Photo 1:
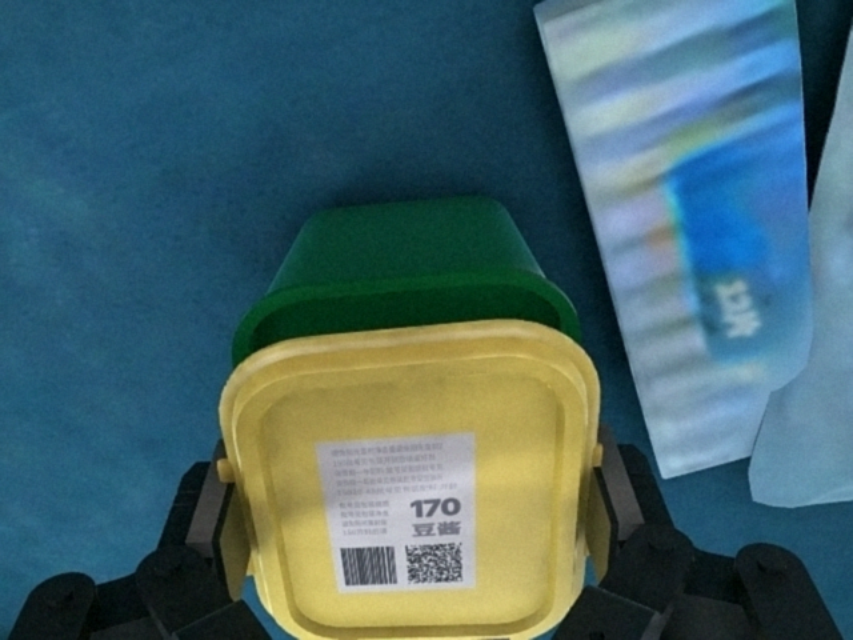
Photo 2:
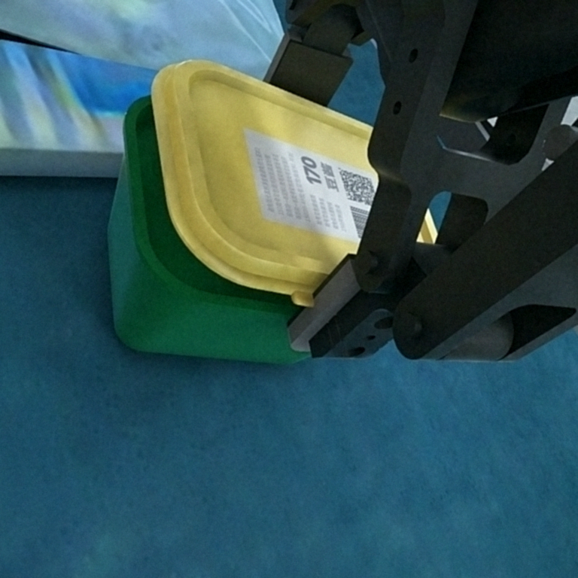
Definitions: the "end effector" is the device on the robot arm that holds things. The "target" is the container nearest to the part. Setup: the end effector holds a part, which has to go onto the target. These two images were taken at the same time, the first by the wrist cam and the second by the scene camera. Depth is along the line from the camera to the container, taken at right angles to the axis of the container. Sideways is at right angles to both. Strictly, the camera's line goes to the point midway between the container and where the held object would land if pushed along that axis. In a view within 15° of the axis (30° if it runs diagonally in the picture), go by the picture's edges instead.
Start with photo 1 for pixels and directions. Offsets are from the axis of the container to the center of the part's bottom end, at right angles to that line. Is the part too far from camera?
Yes
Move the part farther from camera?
No
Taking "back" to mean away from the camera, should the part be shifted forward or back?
forward
